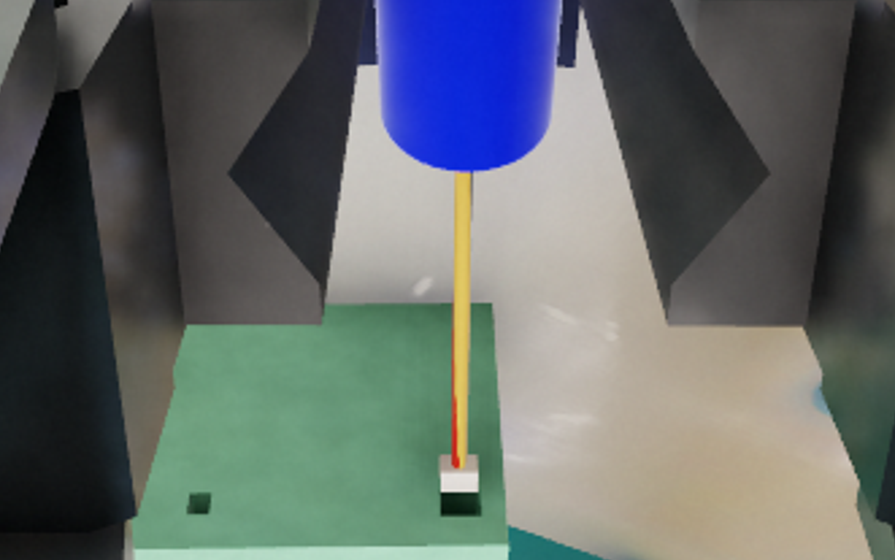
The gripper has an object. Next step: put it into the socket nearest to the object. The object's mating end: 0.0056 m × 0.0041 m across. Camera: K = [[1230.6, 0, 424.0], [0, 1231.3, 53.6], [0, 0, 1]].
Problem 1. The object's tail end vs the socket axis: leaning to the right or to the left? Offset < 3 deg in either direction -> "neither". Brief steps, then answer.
Leading end at (458, 482)
50 mm back along its center line: (462, 279)
If it were straight, that would be at (467, 283)
The difference has a component of 5.4 px to the left
At about 7.86 px/mm, that's 5.4 / 7.86 = 0.7 mm
Its tail end leans asin(0.7 / 50) = 1° that way, so its leading end points to the right
Final answer: neither
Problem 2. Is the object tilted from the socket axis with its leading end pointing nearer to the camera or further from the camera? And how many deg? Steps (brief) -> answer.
Leading end at (458, 482)
50 mm back along its center line: (462, 279)
If it were straight, that would be at (467, 283)
The difference has a component of 3.8 px further from the camera
At about 6.35 px/mm, that's 3.8 / 6.35 = 0.6 mm
Its tail end leans asin(0.6 / 50) = 1° that way, so its leading end points nearer to the camera
Final answer: Nearer, 1 deg
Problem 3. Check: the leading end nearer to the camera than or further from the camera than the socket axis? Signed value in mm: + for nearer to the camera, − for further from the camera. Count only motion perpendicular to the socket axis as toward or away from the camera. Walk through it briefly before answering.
Leading end at (458, 482), socket at (460, 501)
Gap along the axis ≈ 1.5 mm
Pushed straight in, it lands at (458, 487)
Its miss has a component of 13.4 px further from the camera
Scale that way ≈ 6.05 px/mm
Offset = 13.4 / 6.05 = 2.2 mm
Final answer: -2.2
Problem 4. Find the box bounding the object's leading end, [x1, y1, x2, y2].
[440, 471, 477, 493]
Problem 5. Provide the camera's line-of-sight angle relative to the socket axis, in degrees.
28 deg
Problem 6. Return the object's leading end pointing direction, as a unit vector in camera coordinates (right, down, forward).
[0.01, 0.75, 0.66]
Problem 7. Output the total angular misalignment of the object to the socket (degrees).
1 deg
